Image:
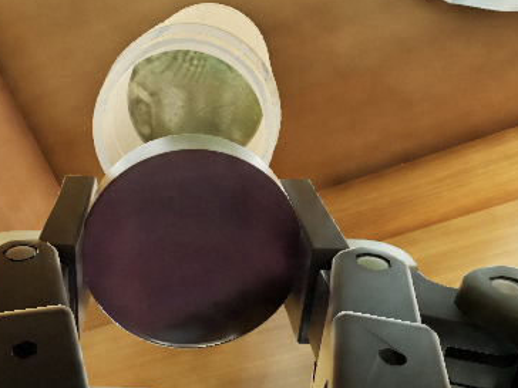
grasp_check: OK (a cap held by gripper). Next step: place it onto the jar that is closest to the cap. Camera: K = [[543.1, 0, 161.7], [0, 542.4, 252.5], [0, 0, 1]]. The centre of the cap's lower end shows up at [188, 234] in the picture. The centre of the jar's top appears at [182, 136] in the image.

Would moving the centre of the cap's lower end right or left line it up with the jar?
left
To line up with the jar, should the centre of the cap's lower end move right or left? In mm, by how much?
left, 6 mm
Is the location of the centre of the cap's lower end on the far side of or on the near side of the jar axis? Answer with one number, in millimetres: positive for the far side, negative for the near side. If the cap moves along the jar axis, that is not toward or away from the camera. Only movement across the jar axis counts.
19
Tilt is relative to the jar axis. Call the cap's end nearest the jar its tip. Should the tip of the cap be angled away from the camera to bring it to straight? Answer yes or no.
no
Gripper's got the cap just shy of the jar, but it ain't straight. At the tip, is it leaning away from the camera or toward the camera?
Away
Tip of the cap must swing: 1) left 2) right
2
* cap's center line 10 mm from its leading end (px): [190, 254]
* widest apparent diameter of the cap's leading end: 204 px
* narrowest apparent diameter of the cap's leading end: 185 px
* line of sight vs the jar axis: 17°
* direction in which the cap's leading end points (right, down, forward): [0.01, -0.44, 0.90]
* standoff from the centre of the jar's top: 6 mm
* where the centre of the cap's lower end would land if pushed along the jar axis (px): [191, 223]
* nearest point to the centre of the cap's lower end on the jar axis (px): [179, 144]
